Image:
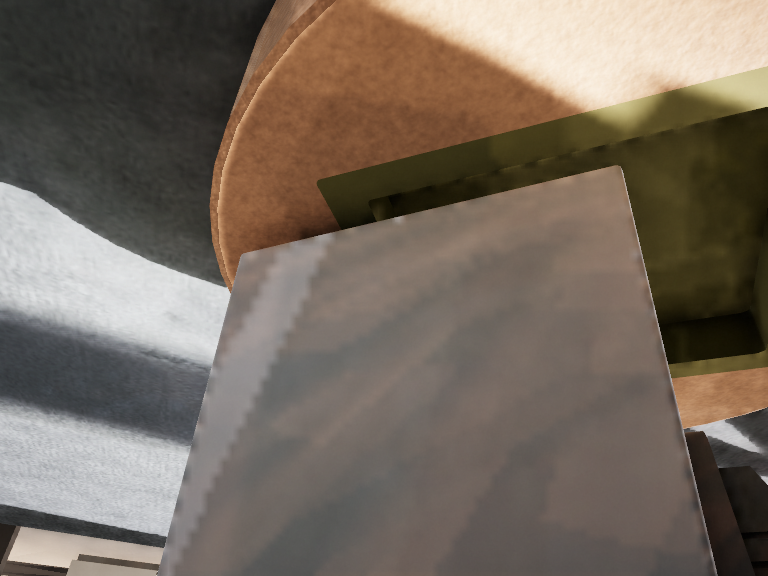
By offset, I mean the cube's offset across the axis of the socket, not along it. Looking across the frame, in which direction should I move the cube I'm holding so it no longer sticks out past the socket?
To the right.
